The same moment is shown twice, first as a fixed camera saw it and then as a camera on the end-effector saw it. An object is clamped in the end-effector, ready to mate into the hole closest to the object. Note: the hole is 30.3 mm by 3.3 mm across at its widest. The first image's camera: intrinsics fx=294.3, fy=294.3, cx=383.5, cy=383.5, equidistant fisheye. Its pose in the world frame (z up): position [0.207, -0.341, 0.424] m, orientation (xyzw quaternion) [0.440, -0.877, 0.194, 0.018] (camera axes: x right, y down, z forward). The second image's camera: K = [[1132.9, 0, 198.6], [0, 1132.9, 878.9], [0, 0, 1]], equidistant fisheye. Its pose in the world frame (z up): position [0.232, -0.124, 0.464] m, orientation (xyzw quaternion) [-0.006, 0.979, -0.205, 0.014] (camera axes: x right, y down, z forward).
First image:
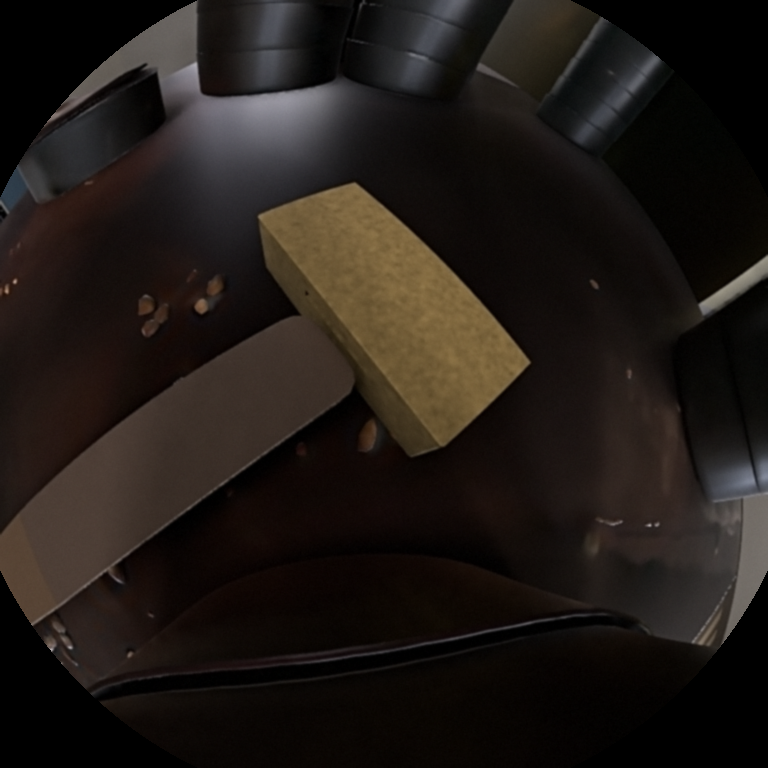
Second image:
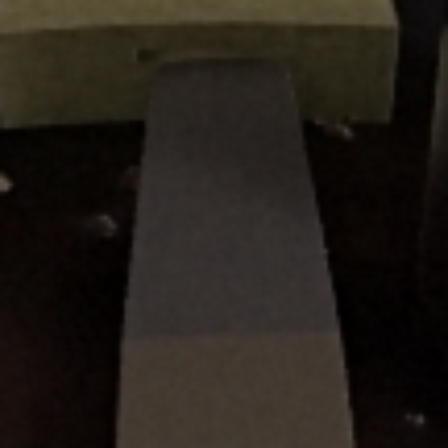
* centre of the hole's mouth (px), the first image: (334, 330)
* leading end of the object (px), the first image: (333, 343)
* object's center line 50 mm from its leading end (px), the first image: (172, 448)
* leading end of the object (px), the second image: (220, 60)
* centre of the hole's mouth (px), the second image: (205, 54)
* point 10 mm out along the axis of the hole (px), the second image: (204, 72)
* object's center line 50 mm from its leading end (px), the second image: (223, 149)
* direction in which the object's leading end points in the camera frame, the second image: [0.00, -0.88, 0.48]
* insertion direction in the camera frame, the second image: [0.02, -0.92, 0.40]
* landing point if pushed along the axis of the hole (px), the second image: (220, 56)
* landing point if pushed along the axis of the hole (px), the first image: (340, 339)
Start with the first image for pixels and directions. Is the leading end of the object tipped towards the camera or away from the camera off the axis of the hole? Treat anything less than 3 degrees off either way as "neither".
away
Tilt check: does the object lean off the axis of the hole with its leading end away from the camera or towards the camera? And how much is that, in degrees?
away, 5 degrees
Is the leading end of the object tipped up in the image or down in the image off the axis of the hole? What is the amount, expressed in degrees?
down, 1 degree
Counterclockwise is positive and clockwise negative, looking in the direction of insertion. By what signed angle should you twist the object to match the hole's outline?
-2°
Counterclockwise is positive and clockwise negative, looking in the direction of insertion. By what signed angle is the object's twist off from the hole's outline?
+2°
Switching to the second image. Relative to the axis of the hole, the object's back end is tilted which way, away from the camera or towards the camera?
towards
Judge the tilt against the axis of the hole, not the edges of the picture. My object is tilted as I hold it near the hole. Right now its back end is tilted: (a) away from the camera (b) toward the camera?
b
